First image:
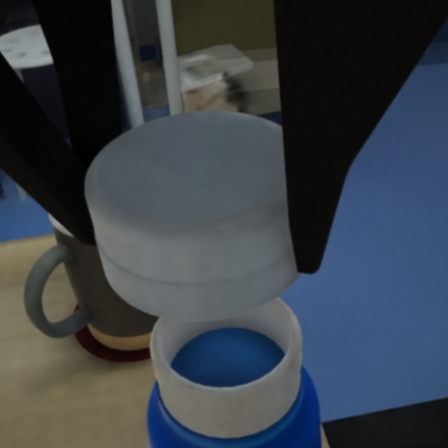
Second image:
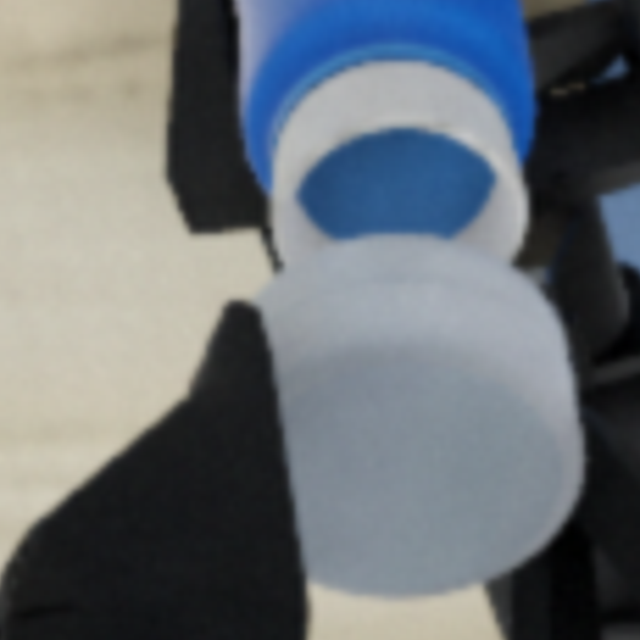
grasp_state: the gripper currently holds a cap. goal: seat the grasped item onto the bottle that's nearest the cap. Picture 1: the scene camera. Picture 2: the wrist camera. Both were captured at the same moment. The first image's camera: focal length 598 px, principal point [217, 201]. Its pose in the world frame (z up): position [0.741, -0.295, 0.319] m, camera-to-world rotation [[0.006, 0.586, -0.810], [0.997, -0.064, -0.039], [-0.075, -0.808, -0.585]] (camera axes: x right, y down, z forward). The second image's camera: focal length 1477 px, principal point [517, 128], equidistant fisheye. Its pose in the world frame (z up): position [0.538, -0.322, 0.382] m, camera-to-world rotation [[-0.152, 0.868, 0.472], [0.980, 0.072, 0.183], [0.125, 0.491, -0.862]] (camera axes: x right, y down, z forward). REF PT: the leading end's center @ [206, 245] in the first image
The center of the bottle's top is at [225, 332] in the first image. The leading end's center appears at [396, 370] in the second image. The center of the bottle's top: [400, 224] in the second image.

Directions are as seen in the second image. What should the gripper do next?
Move the cap 2.3 mm right and 2.2 mm toward the camera. Then guide it straight on.
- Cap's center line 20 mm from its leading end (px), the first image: [195, 161]
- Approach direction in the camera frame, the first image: [0.07, 0.81, 0.58]
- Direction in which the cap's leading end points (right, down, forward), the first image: [0.09, 0.80, 0.60]
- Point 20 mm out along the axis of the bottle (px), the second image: [409, 312]
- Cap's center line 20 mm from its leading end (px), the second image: [405, 484]
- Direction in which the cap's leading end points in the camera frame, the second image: [-0.11, -0.50, 0.86]
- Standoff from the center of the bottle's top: 28.6 mm
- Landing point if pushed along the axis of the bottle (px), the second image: [384, 239]
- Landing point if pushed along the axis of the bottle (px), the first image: [217, 341]
